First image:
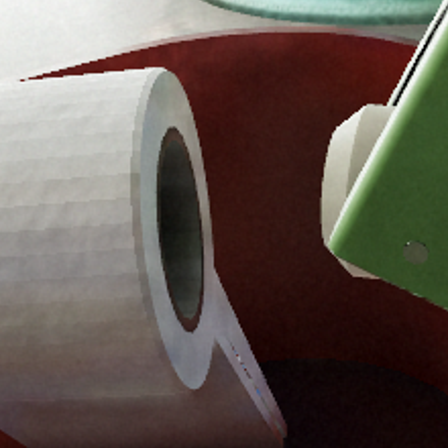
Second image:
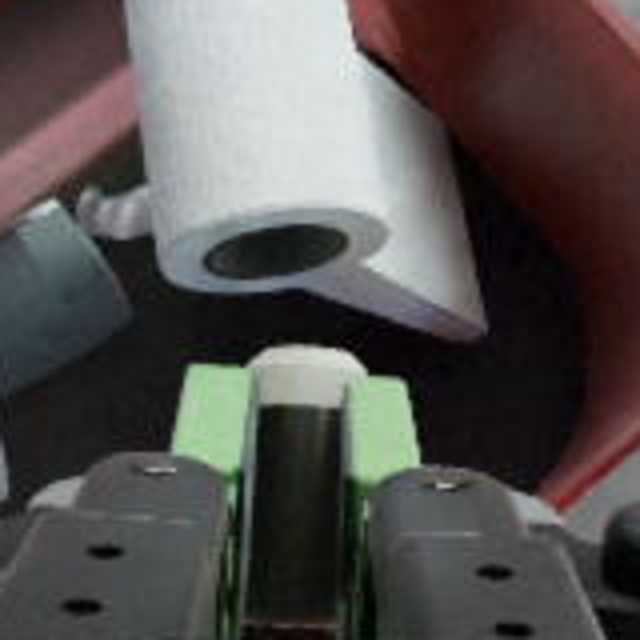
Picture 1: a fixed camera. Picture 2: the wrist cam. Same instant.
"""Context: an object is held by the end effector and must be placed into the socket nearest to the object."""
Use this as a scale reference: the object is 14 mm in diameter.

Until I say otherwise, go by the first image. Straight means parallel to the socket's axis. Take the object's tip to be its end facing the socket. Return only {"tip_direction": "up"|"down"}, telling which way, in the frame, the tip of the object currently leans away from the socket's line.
{"tip_direction": "up"}
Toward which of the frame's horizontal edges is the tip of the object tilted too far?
Toward the top edge
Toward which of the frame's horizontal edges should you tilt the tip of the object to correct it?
Toward the bottom edge
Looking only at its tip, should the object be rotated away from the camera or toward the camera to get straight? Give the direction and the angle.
Toward the camera, 8°
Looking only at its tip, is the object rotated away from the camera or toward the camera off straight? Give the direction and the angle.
Away from the camera, 8°
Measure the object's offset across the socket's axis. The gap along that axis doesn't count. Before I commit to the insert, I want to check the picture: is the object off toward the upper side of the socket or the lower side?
It's off toward the upper side in the picture.
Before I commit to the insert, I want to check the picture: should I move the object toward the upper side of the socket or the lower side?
Move it toward the lower side in the picture.
